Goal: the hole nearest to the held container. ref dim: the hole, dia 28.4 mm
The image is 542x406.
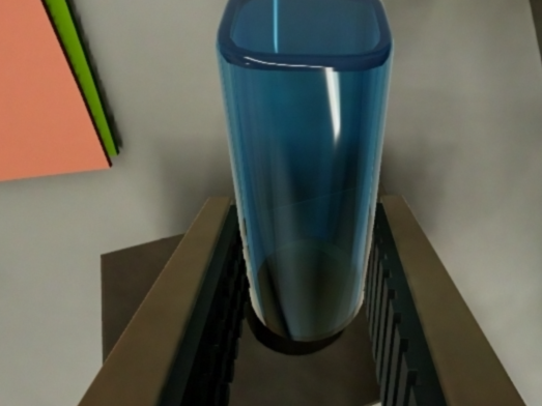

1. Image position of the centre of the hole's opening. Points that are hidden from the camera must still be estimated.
(299, 296)
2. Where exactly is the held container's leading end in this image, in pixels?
(308, 283)
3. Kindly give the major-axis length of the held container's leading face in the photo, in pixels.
115
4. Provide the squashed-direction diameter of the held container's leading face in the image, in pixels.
105
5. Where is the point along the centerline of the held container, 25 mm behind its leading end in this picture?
(307, 215)
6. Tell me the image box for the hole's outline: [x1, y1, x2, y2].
[244, 246, 352, 355]
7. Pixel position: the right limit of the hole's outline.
(353, 294)
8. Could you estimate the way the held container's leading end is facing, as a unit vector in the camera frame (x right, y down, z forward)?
[-0.05, 0.71, 0.71]
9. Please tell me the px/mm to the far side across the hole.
3.8
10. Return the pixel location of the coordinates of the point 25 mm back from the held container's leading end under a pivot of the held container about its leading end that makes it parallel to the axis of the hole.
(308, 234)
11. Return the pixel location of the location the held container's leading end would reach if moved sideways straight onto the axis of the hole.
(298, 271)
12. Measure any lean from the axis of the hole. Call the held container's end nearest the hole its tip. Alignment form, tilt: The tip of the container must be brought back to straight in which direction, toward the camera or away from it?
The tip must be brought back 9° away from the camera.
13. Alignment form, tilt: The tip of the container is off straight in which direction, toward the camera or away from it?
The tip is off straight by 9° toward the camera.
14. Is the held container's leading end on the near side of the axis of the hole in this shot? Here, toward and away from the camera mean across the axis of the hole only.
yes
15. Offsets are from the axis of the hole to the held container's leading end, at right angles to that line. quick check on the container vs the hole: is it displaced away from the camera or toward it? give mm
toward the camera, 2.8 mm
